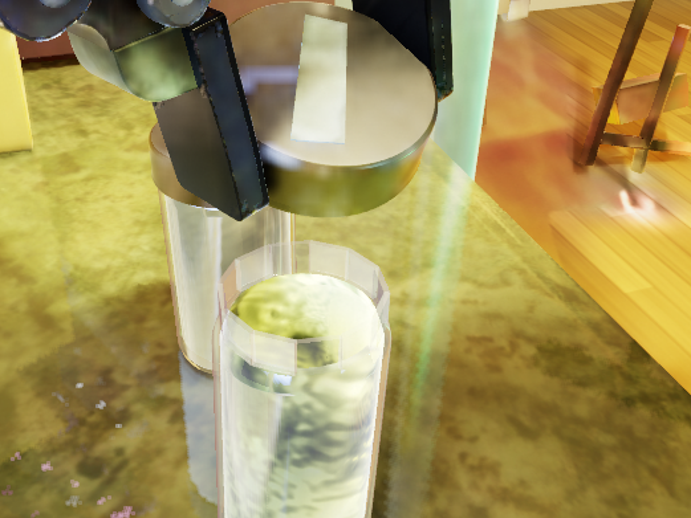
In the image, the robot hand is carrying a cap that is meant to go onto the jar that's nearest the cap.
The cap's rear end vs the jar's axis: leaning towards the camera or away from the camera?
towards
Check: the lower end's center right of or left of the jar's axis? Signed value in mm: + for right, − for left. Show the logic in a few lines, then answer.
Lower end at (312, 127), jar at (303, 287)
Gap along the axis ≈ 39.8 mm
Pushed straight on, it lands at (310, 286)
Its miss has a component of 7.4 px right
Scale that way ≈ 4.38 px/mm
Offset = 7.4 / 4.38 = 1.7 mm
Final answer: 1.7
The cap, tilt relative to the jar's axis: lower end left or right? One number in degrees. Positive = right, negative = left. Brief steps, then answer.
Lower end at (312, 127)
10 mm back along its center line: (321, 91)
If it were straight, that would be at (312, 80)
The difference has a component of 8.3 px right
At about 5.2 px/mm, that's 8.3 / 5.2 = 1.6 mm
Its rear end leans asin(1.6 / 10) = 9° that way, so its lower end points left
Final answer: -9
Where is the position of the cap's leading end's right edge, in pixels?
(421, 141)
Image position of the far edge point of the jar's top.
(303, 239)
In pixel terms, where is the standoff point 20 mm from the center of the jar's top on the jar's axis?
(303, 212)
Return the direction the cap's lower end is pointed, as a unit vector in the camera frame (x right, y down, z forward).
[-0.20, 0.54, 0.82]
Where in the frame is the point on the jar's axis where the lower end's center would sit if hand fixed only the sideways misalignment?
(303, 128)
